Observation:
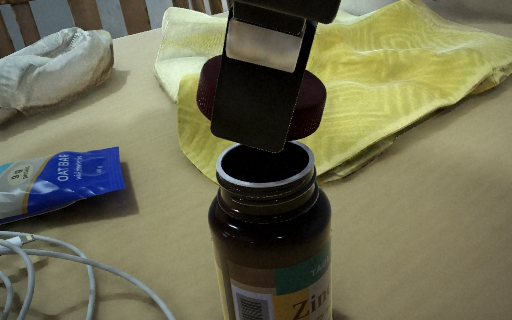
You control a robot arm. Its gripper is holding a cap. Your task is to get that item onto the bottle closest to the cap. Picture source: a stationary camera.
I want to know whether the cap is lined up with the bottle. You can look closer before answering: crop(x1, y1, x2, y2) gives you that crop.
crop(150, 30, 360, 240)
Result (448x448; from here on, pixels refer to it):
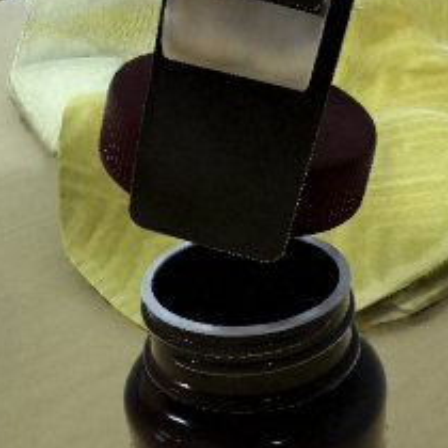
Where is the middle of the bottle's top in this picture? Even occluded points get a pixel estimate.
[245, 275]
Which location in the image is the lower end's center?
[232, 165]
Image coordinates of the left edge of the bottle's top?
[139, 283]
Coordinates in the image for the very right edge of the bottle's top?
[351, 266]
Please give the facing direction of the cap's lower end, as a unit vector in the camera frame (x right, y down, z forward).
[-0.19, 0.82, 0.55]
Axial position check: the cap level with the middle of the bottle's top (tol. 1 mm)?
No
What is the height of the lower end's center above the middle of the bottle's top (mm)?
21.5
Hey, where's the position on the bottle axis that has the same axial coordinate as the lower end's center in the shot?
[235, 156]
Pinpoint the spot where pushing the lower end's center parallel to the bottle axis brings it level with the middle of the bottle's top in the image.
[242, 286]
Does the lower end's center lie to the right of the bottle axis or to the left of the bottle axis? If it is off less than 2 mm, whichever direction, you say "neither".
neither
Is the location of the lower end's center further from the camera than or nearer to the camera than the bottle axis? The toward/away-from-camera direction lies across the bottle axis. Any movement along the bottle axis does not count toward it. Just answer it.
Nearer
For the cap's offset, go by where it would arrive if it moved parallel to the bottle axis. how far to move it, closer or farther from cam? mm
farther, 3.6 mm
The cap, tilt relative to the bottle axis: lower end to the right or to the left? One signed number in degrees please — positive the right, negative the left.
-15
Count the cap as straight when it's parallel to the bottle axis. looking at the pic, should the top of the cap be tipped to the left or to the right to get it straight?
left
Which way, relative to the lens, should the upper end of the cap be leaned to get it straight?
Away from the lens
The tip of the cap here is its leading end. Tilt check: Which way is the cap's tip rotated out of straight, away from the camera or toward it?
The tip is rotated 5° away from the camera.
